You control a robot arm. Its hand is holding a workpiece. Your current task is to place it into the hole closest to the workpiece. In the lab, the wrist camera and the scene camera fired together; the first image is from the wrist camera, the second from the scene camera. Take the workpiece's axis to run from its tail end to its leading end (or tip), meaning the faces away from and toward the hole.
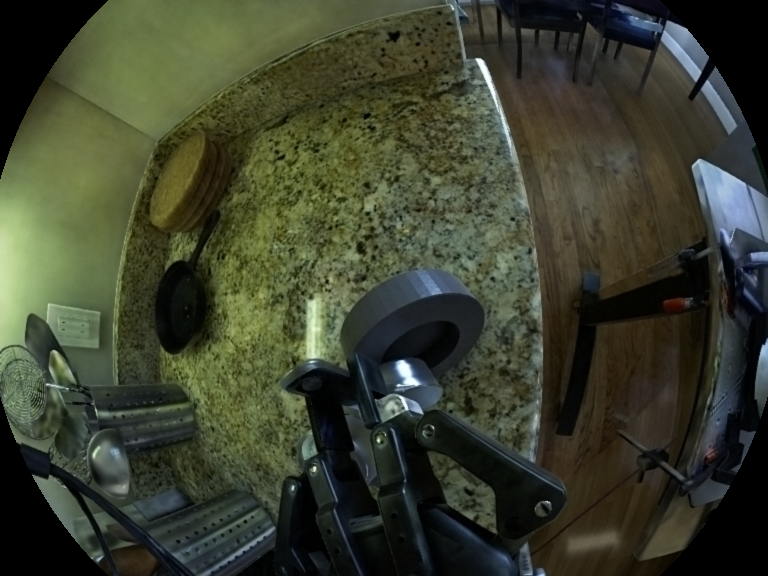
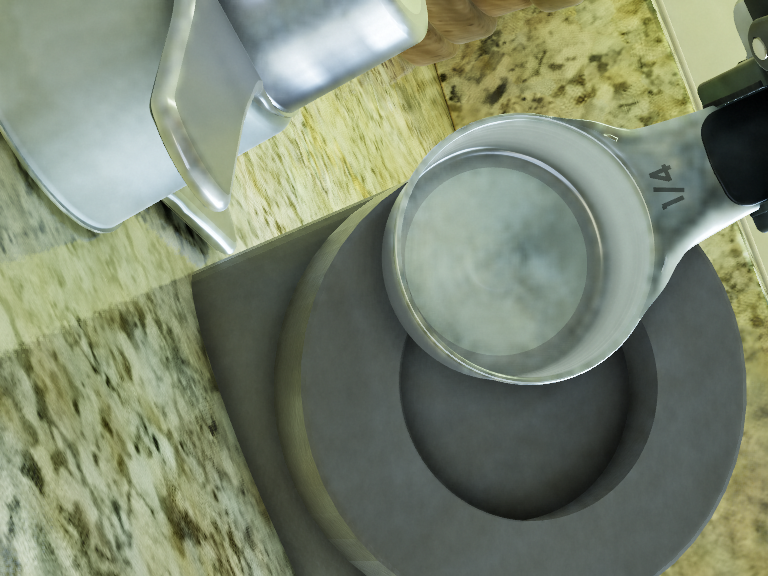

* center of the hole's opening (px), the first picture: (422, 351)
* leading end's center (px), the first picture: (391, 377)
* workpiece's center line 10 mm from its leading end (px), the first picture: (396, 389)
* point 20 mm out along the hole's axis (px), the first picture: (434, 373)
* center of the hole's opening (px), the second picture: (530, 383)
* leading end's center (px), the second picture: (495, 261)
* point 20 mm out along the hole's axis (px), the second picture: (560, 378)
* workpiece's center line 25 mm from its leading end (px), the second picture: (526, 248)
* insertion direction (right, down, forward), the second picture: [-0.28, 0.09, 0.96]
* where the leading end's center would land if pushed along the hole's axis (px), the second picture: (489, 263)
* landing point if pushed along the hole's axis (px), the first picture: (389, 372)
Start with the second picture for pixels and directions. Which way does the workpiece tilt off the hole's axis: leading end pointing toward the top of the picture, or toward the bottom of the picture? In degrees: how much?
down, 1 degree
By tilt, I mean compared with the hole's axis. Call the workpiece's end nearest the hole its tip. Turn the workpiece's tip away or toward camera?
toward
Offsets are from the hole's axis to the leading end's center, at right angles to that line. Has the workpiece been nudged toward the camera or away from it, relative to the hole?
Toward it
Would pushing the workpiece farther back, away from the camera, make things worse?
No
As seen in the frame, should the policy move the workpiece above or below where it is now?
Below
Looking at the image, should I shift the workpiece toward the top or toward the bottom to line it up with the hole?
Shift it toward the bottom of the image.
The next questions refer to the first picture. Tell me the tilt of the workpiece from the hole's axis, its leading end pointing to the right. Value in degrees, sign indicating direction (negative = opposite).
+1
